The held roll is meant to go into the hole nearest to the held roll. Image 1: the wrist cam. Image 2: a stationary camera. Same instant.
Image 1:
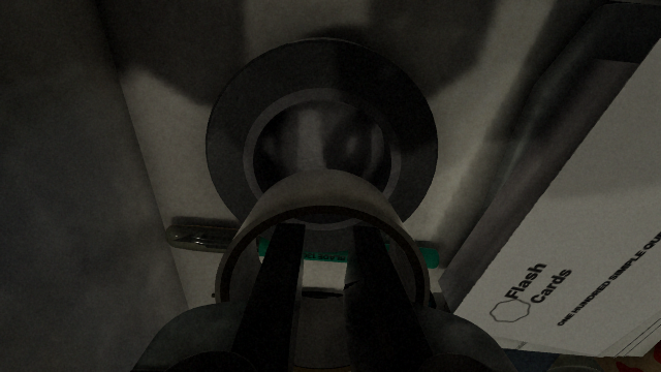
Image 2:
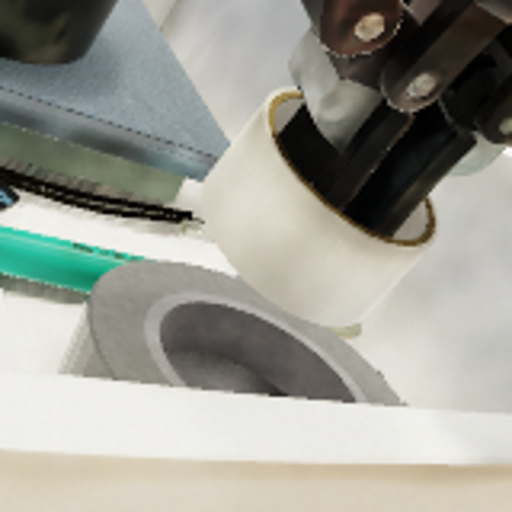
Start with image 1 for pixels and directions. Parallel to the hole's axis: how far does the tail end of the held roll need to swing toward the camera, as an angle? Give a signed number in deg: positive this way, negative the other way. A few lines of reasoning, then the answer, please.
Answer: Leading end at (323, 243)
20 mm back along its center line: (323, 290)
If it were straight, that would be at (322, 304)
The difference has a component of 12.9 px toward the camera
At about 2.91 px/mm, that's 12.9 / 2.91 = 4.4 mm
Its tail end leans asin(4.4 / 20) = 13° that way, so its leading end points away from the camera
=> -13
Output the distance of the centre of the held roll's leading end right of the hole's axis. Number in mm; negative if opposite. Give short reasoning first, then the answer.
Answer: Leading end at (323, 243), hole at (322, 169)
Gap along the axis ≈ 26.1 mm
Pushed straight in, it lands at (324, 195)
Its miss has a component of 2.4 px right
Scale that way ≈ 2.74 px/mm
Offset = 2.4 / 2.74 = 0.9 mm
=> 0.9
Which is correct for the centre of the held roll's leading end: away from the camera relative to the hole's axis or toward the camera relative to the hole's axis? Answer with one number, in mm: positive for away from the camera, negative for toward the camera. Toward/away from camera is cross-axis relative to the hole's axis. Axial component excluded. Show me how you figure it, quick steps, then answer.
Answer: Image 1: leading end at (323, 243), hole at (322, 169)
Image 2: leading end at (289, 242), hole at (262, 372)
Let g be the gap along the axis, d the offset away from image 1's camera, and s the offset to the right in image 1
s ≈ 0.9 mm
In image 1 it looks 21.4 mm out along the axis: 0.46 g + 0.89 d - 0.01 s = 21.4
In image 2 it looks 26.2 mm out along the axis: 0.89 g + 0.31 d - 0.34 s = 26.2
Solving: g = 26.1 mm, d = 10.6 mm
=> 10.6
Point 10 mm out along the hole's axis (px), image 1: (322, 184)
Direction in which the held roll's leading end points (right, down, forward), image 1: [-0.03, -0.31, 0.95]
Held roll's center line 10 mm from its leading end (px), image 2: (316, 210)
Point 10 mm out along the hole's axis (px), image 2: (282, 335)
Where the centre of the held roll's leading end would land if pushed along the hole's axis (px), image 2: (236, 341)
